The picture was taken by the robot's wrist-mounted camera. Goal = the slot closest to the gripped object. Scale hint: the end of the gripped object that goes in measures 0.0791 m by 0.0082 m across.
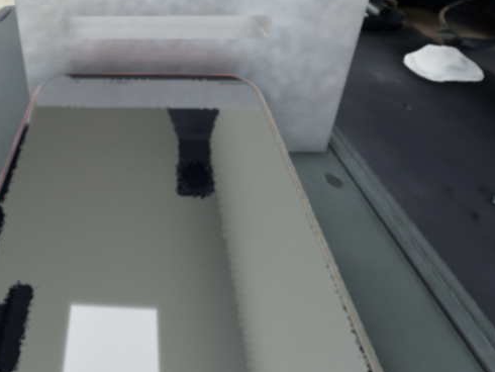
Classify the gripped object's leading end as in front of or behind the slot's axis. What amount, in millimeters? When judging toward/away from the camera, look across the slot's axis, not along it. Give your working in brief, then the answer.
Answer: Leading end at [145, 78], slot at [163, 27]
Gap along the axis ≈ 8.9 mm
Pushed straight in, it lands at [144, 66]
Its miss has a component of 36.6 px away from the viewer
Scale that way ≈ 2.28 px/mm
Offset = 36.6 / 2.28 = 16.1 mm
Final answer: 16.1 mm behind

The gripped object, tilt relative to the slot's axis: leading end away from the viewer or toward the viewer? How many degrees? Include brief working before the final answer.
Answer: If it were straight, the gripped object would be seen about 33° from end-on
It's seen about 41° from end-on
Its tail end leans 41 - 33 = 8° away from the viewer, so its leading end points toward the viewer
Final answer: 8° toward

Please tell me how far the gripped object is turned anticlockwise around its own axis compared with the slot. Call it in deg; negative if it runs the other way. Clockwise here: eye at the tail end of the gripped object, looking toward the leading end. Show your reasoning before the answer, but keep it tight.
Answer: Across its leading end, its midline runs from [57, 78] to [235, 79]
Matched to the slot, that would run from [57, 78] to [235, 78]
So it's rolled about 0°
Final answer: 0

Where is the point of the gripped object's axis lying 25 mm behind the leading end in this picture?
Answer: [148, 131]

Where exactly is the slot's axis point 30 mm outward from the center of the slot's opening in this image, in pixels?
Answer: [171, 69]

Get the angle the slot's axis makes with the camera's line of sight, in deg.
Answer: 25
